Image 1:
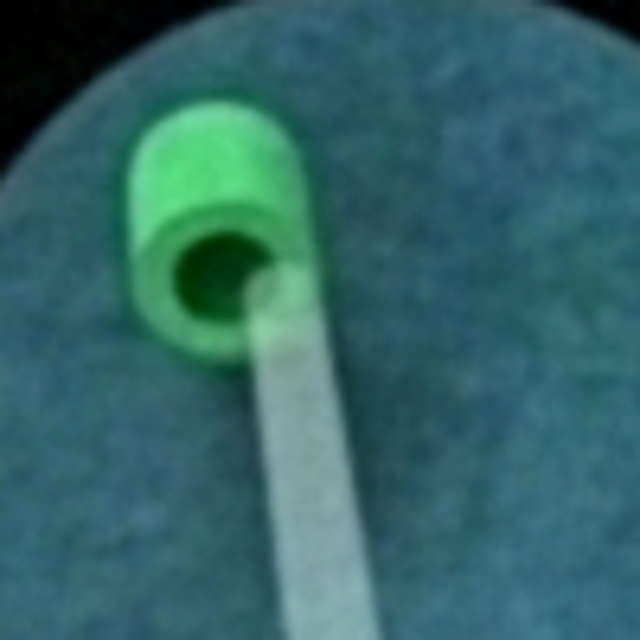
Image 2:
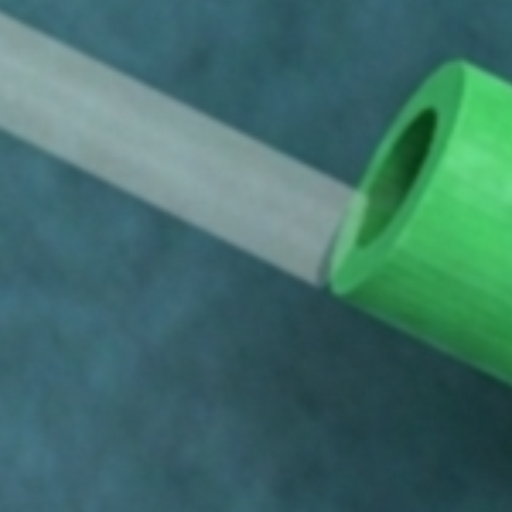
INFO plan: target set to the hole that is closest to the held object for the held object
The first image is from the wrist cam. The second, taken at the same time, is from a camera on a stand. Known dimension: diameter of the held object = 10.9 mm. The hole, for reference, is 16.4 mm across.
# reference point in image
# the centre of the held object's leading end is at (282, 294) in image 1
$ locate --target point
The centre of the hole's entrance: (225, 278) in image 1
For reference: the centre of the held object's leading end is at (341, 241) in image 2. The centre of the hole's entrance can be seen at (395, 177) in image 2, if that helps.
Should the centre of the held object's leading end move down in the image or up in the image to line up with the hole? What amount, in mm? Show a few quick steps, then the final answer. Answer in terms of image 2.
Leading end at (341, 241), hole at (395, 177)
Gap along the axis ≈ 1.5 mm
Pushed straight in, it lands at (354, 247)
Its miss has a component of 81.0 px down in the image
Scale that way ≈ 9.55 px/mm
Offset = 81.0 / 9.55 = 8.5 mm
=> up, 8.5 mm

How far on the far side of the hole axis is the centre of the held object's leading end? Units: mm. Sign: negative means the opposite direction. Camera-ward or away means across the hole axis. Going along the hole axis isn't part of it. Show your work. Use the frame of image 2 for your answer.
Image 2: leading end at (341, 241), hole at (395, 177)
Image 1: leading end at (282, 294), hole at (225, 278)
Let g be the gap along the axis, d the offset away from image 2's camera, and s the offset downward in image 2
s ≈ 8.5 mm
In image 2 it looks 1.8 mm out along the axis: 0.97 g + 0.23 d = 1.8
In image 1 it looks 3.3 mm out along the axis: 0.54 g + 0.83 d + 0.14 s = 3.3
Solving: g = 1.5 mm, d = 1.6 mm
=> +1.6

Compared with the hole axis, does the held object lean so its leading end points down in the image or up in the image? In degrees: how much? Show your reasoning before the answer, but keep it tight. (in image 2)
Leading end at (341, 241)
30 mm back along its center line: (88, 114)
If it were straight, that would be at (88, 114)
The difference has a component of 0.1 px up in the image
At about 9.51 px/mm, that's 0.1 / 9.51 = 0.0 mm
Its rear end leans asin(0.0 / 30) = 0° that way
=> 0 degrees
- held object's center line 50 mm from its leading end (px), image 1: (313, 509)
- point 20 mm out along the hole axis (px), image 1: (233, 354)
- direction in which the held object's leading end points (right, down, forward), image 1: [-0.14, -0.71, 0.69]
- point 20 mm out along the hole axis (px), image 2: (225, 92)
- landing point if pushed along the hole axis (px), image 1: (281, 289)
